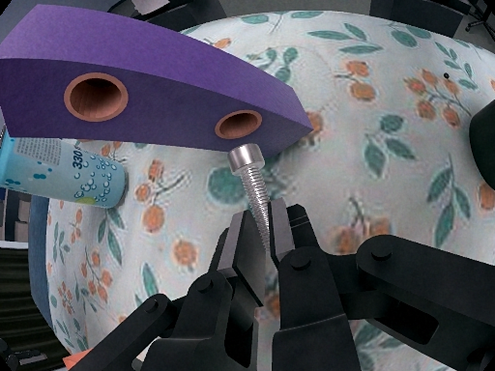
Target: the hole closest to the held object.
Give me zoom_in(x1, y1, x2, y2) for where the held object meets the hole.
zoom_in(160, 50, 340, 230)
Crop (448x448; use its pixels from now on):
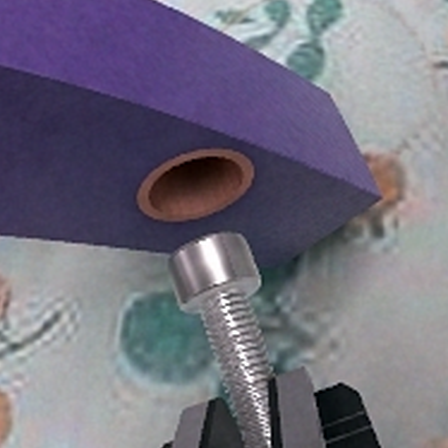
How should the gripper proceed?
Swing the held object's back end 4° toward the camera, pivoting on its leading end. Shift the held object 2 mm right. Then slide it straight in.
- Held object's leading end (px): (205, 251)
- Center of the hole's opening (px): (196, 187)
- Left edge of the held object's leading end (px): (166, 265)
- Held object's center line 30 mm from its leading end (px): (254, 394)
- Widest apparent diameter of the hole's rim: 99 px
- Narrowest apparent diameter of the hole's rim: 53 px
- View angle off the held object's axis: 69°
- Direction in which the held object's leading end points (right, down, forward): [-0.31, -0.93, 0.21]
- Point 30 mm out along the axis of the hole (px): (238, 317)
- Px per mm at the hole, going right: 4.8
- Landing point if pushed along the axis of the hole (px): (187, 192)
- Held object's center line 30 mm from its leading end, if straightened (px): (250, 394)
